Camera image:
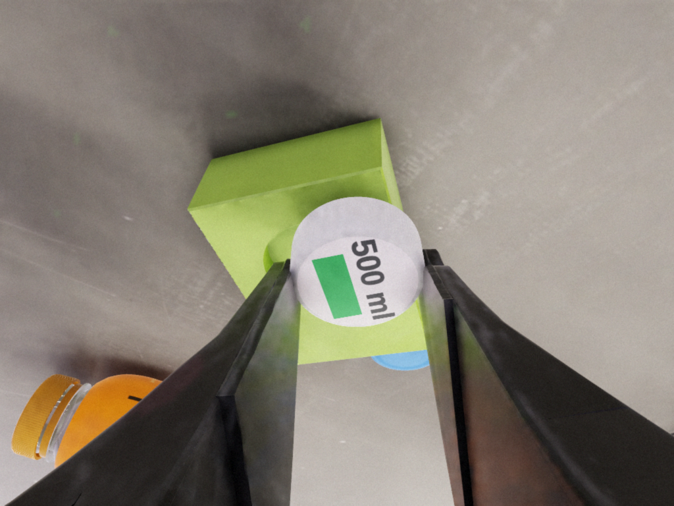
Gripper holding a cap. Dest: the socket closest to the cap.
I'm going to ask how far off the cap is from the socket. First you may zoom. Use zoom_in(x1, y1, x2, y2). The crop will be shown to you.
zoom_in(200, 0, 600, 400)
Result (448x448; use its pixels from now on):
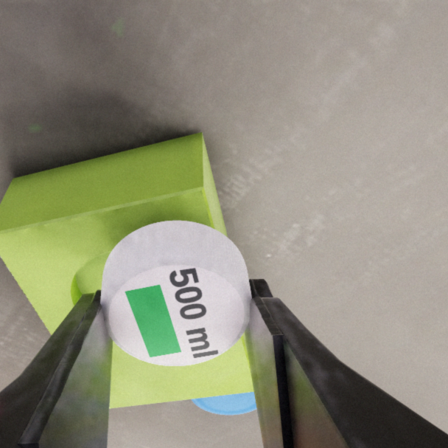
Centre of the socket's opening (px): [134, 298]
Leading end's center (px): [174, 281]
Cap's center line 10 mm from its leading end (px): [176, 311]
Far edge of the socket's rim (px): [132, 340]
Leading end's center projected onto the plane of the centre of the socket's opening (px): [176, 243]
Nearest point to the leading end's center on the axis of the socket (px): [130, 337]
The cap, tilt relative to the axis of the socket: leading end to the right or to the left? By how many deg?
Left, 2.7°
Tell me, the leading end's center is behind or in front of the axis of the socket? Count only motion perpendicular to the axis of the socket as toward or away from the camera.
In front
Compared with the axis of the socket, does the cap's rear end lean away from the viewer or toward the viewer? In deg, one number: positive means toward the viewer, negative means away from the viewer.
4.7
